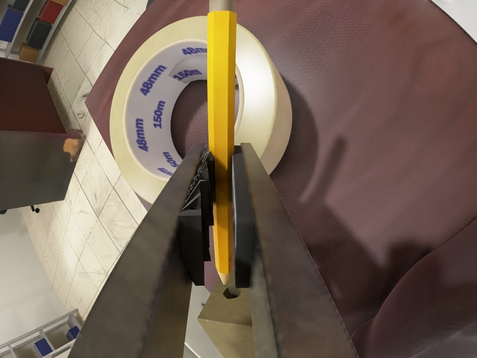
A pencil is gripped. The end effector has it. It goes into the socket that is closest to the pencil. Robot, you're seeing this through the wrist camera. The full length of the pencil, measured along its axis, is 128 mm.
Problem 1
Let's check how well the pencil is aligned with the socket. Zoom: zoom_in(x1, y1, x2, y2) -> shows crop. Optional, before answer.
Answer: zoom_in(170, 210, 270, 310)
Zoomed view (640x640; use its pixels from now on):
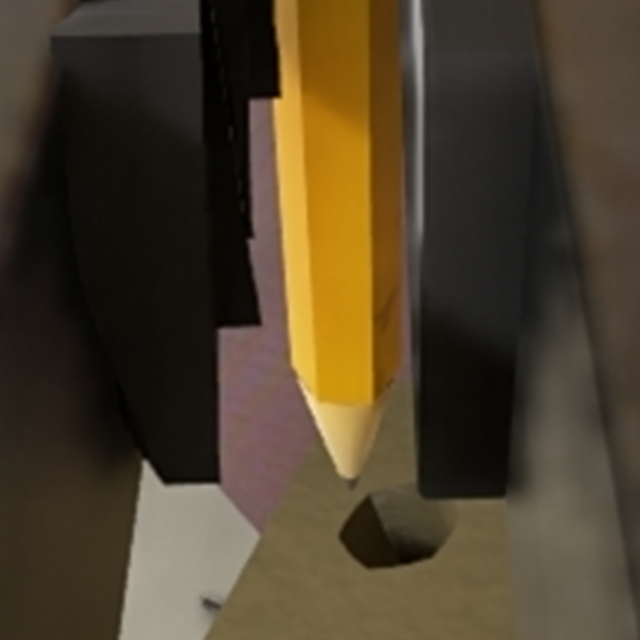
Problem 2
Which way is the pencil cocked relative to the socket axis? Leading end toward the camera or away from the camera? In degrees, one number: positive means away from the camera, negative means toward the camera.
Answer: 17
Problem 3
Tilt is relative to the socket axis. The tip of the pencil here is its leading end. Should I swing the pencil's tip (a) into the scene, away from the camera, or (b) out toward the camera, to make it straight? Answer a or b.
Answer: b
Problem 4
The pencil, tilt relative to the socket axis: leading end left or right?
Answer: Left
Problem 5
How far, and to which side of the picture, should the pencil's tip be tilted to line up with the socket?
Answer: 11° to the right
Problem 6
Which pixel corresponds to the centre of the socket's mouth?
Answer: (399, 524)
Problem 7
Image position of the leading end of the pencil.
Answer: (351, 487)
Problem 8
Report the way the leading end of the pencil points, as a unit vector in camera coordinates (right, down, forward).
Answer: [-0.02, 0.86, 0.51]
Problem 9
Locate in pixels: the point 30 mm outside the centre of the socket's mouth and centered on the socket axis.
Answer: (287, 252)
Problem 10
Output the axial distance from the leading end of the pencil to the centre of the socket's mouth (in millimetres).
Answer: 6 mm
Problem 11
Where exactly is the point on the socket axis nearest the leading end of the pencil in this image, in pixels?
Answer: (380, 480)
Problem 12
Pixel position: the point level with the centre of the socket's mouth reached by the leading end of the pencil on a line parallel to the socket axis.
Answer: (370, 531)
